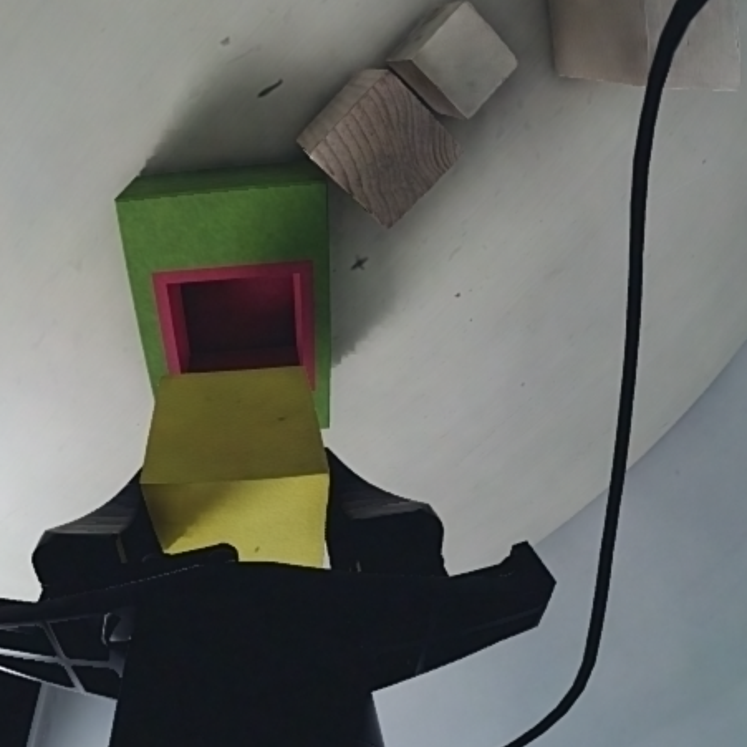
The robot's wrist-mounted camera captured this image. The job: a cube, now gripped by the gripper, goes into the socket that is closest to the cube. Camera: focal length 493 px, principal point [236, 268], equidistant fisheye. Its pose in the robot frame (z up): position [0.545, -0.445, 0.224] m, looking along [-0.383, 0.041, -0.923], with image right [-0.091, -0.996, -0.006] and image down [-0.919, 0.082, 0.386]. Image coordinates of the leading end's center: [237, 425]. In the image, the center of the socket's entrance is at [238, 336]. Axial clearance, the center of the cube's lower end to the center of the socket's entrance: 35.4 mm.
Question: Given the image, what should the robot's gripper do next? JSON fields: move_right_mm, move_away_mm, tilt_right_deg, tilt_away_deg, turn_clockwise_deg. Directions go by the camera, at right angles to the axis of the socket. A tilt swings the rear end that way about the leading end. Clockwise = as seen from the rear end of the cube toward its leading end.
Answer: {"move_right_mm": 0.0, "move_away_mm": -24.5, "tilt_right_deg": -1, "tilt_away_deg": 0, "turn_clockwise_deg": -1}

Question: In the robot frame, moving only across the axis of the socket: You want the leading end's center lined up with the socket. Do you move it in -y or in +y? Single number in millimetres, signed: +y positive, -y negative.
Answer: -2

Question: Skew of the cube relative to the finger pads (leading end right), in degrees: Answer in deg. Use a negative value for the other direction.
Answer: 0

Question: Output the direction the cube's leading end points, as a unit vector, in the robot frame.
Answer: [0.01, 0.02, -1.00]

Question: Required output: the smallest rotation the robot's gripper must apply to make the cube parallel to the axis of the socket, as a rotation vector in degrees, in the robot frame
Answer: [-1, 0, 0]

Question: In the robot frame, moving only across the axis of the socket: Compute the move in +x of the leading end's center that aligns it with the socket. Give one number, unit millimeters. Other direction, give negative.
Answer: +24

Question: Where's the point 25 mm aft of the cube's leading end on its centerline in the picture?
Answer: [238, 465]

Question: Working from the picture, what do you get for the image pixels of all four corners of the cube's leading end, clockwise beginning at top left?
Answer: [159, 374], [305, 364], [305, 466], [179, 474]

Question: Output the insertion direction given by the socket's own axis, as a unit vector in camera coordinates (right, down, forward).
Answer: [0.01, -0.39, 0.92]

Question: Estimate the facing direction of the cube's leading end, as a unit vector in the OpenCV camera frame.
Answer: [-0.02, -0.39, 0.92]

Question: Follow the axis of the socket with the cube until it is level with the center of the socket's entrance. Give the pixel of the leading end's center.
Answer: [237, 379]
